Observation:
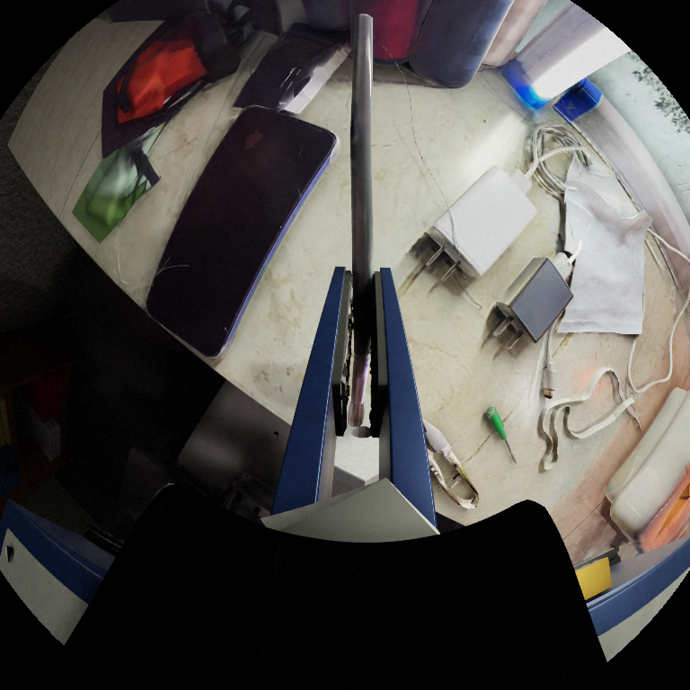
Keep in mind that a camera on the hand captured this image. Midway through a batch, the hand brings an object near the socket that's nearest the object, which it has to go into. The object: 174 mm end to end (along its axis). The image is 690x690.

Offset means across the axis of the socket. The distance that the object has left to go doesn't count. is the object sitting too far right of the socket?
no
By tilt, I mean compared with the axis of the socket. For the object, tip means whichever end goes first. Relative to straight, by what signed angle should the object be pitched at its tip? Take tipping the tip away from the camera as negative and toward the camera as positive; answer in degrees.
-10°
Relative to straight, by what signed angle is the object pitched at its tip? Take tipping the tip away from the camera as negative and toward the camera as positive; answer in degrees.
+10°
